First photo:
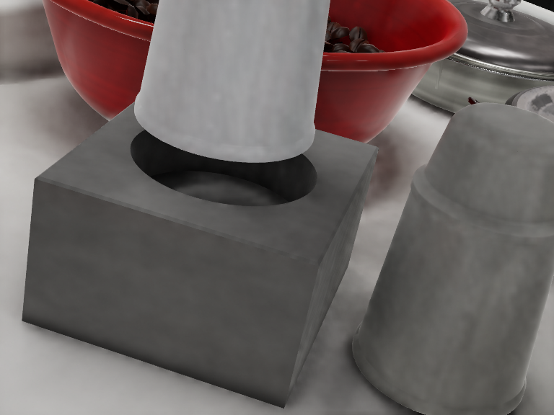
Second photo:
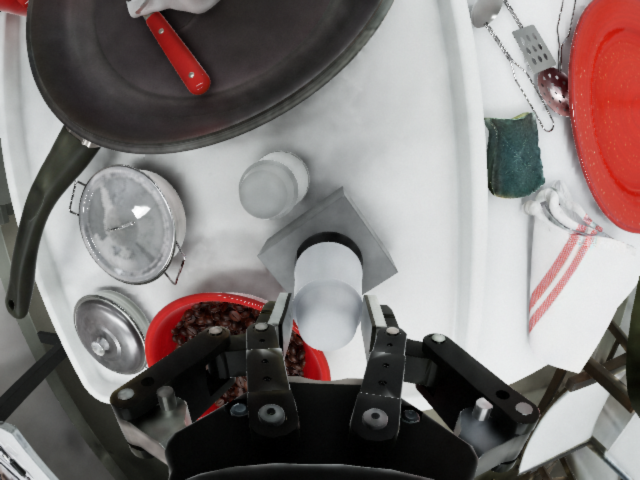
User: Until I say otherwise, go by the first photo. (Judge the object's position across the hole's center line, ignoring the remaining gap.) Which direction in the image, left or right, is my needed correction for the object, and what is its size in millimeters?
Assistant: Right, 1.8 mm
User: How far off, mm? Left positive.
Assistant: 1.8 mm
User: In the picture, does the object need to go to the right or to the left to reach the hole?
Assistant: It needs to go to the right.
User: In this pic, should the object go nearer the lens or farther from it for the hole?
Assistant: Nearer
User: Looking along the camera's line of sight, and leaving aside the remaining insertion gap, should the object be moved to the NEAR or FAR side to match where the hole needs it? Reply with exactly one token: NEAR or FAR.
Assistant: NEAR
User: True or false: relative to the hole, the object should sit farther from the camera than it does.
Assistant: False
